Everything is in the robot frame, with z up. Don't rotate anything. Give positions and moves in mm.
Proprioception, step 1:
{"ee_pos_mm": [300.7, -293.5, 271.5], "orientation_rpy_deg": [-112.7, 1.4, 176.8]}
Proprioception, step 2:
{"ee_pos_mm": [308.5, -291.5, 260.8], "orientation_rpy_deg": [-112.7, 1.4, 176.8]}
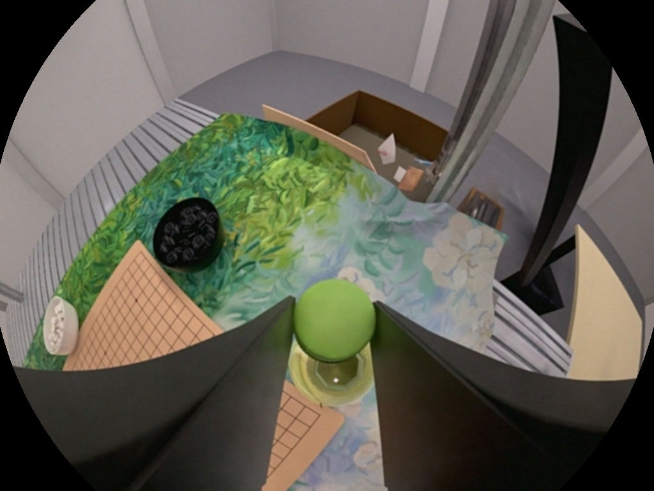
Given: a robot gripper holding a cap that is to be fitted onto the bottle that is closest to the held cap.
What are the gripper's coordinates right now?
[308.5, -291.5, 260.8]
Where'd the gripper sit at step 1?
[300.7, -293.5, 271.5]
